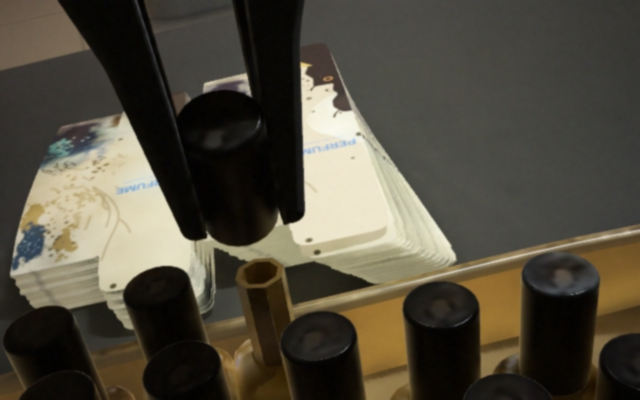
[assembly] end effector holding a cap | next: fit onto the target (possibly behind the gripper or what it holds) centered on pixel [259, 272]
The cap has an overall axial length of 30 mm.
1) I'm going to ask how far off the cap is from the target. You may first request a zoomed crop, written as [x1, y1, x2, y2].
[20, 10, 390, 380]
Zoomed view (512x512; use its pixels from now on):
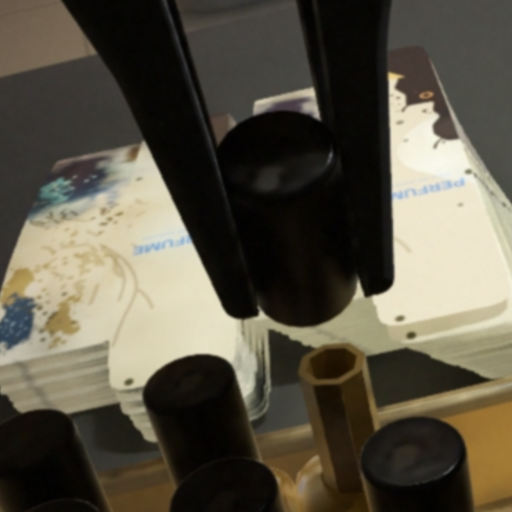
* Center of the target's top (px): (331, 363)
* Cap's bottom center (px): (306, 285)
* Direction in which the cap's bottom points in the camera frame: [0.04, 0.59, 0.81]
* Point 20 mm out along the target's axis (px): (309, 265)
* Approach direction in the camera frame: [0.13, 0.84, 0.53]
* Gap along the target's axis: 22.6 mm
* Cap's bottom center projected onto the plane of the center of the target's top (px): (333, 400)
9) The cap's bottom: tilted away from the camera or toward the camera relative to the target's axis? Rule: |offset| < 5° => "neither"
Away
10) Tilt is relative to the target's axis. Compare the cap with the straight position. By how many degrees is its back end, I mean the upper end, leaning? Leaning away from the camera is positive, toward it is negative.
-22°
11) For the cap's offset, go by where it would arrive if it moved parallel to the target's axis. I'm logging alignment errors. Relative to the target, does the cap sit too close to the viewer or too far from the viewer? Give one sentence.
It sits too close to the viewer.
